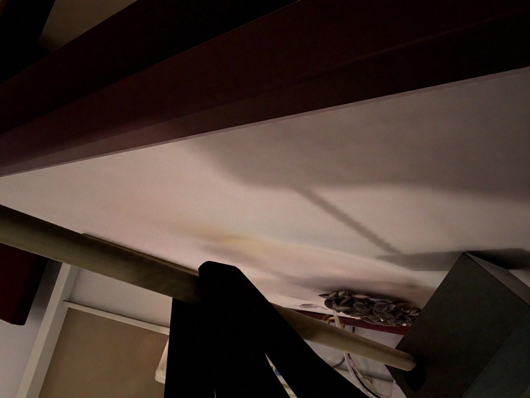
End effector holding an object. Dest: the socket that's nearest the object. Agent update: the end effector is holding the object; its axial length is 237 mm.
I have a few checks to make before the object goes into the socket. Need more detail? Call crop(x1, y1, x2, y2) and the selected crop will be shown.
crop(350, 298, 450, 398)
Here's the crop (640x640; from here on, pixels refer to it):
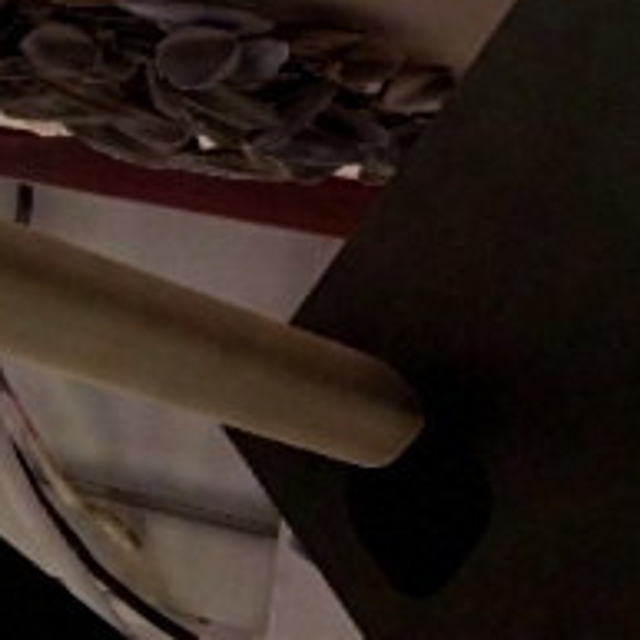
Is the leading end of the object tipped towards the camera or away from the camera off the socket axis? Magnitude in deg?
away, 21°
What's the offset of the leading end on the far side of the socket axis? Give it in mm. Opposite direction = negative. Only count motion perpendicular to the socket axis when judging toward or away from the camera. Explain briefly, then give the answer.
Leading end at (380, 415), socket at (417, 498)
Gap along the axis ≈ 2.2 mm
Pushed straight in, it lands at (401, 420)
Its miss has a component of 24.8 px away from the camera
Scale that way ≈ 10.63 px/mm
Offset = 24.8 / 10.63 = 2.3 mm
So: +2.3
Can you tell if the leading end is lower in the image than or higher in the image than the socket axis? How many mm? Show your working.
Leading end at (380, 415), socket at (417, 498)
Gap along the axis ≈ 2.2 mm
Pushed straight in, it lands at (401, 420)
Its miss has a component of 73.7 px up in the image
Scale that way ≈ 14.11 px/mm
Offset = 73.7 / 14.11 = 5.2 mm
So: higher, 5.2 mm
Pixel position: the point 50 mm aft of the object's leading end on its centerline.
(76, 311)
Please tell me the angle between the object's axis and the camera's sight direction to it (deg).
22°
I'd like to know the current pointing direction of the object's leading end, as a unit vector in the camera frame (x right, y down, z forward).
[0.60, 0.38, 0.70]
